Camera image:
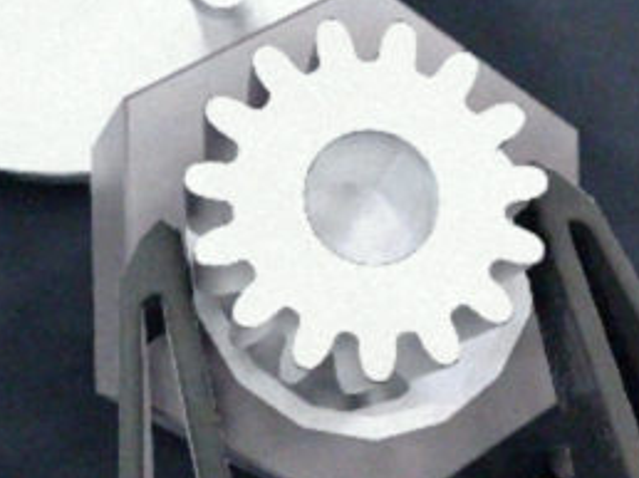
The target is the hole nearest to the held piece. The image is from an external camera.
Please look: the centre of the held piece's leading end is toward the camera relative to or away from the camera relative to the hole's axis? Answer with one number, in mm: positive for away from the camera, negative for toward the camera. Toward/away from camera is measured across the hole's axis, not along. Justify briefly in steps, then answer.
Leading end at [346, 238], hole at [372, 254]
Gap along the axis ≈ 7.0 mm
Pushed straight in, it lands at [330, 243]
Its miss has a component of 37.2 px toward the camera
Scale that way ≈ 6.66 px/mm
Offset = 37.2 / 6.66 = 5.6 mm
So: -5.6

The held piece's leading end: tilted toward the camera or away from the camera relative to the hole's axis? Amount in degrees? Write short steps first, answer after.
Leading end at [346, 238]
20 mm back along its center line: [365, 207]
If it were straight, that would be at [399, 221]
The difference has a component of 27.2 px toward the camera
At about 7.88 px/mm, that's 27.2 / 7.88 = 3.5 mm
Its rear end leans asin(3.5 / 20) = 10° that way, so its leading end points away from the camera
So: away, 10 degrees

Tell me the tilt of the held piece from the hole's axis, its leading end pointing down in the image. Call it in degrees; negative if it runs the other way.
8
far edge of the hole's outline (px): [511, 213]
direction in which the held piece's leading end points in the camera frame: [-0.19, 0.05, 0.98]
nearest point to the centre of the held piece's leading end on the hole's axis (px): [389, 249]
